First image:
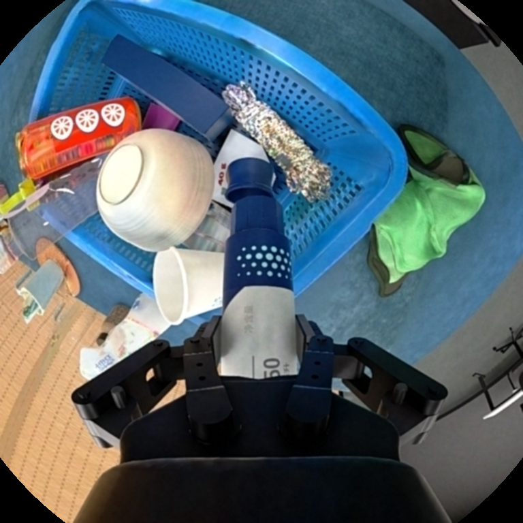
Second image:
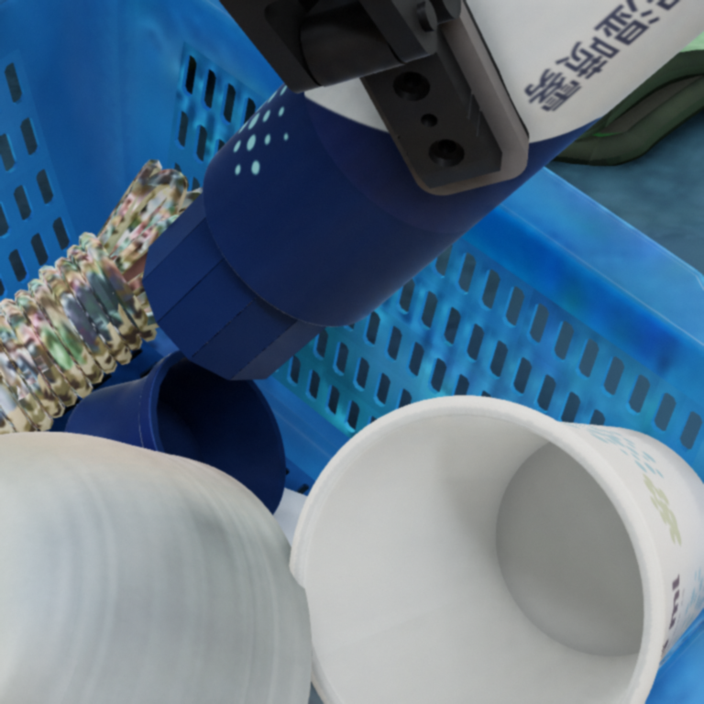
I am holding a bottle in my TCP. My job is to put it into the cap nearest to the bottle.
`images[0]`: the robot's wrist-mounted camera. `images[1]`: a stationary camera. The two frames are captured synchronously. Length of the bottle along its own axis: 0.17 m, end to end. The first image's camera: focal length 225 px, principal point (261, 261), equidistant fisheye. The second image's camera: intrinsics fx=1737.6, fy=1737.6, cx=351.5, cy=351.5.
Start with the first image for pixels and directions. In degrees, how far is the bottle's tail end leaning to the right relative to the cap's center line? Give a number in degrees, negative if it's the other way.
1
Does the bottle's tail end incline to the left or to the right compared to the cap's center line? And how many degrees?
1 degree right
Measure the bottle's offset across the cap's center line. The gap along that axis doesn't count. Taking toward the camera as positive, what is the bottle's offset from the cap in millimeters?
29.9 mm
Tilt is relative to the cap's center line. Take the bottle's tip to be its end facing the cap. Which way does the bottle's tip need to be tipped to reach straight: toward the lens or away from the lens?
Toward the lens, by 14°.
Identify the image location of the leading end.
(257, 210)
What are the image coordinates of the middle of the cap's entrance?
(249, 197)
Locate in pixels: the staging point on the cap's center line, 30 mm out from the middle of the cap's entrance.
(248, 226)
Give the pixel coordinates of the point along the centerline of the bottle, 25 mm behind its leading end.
(257, 238)
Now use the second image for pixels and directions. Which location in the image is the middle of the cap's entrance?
(220, 437)
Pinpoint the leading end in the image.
(219, 303)
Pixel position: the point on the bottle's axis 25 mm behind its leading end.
(280, 246)
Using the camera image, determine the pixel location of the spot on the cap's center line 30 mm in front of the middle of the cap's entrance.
(311, 397)
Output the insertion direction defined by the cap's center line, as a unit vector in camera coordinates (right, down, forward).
[-0.76, 0.34, 0.56]
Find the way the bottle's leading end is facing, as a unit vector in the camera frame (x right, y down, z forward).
[-0.59, 0.49, 0.64]
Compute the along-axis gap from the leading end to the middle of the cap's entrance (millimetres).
25.0
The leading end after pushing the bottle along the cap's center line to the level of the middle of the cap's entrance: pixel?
(144, 341)
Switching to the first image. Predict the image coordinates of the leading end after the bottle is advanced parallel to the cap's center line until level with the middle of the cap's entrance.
(258, 183)
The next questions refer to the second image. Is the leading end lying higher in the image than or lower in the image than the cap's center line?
higher
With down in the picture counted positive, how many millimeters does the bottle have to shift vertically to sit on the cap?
29.0 mm
